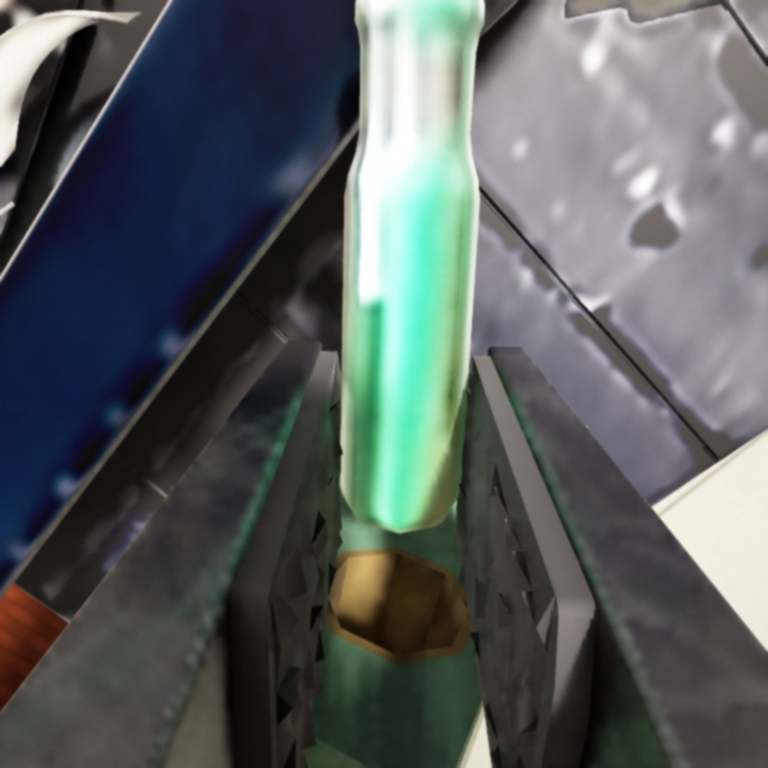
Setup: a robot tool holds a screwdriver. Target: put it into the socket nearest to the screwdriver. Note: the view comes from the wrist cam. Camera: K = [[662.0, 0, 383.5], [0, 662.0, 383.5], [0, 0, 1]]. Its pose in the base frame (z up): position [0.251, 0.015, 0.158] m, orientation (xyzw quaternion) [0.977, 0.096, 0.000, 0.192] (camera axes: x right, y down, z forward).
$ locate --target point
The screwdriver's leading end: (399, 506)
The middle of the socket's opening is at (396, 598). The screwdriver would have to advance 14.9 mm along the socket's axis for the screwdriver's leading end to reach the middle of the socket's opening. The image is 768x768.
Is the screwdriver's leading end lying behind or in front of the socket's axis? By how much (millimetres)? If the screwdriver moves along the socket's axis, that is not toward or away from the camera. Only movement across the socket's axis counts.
in front, 2.1 mm

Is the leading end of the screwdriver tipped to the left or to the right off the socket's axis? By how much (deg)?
right, 9.5°

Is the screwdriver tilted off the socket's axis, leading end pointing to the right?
yes

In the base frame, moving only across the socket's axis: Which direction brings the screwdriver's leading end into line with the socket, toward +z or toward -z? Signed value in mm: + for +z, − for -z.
-1.8

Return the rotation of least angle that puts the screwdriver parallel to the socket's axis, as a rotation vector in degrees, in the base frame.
[1, 0, -9]

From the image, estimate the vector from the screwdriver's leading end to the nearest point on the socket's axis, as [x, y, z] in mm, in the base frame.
[2.7, 0.0, -1.8]

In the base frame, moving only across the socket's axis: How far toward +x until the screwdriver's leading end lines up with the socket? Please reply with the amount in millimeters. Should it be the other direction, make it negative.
2.7

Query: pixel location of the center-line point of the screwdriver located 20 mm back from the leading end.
(406, 346)

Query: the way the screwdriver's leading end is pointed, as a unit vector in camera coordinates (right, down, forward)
[-0.03, 0.93, 0.36]

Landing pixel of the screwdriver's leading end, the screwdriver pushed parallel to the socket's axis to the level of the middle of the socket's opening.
(376, 604)

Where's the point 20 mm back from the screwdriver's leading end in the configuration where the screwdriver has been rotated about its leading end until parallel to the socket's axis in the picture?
(436, 350)
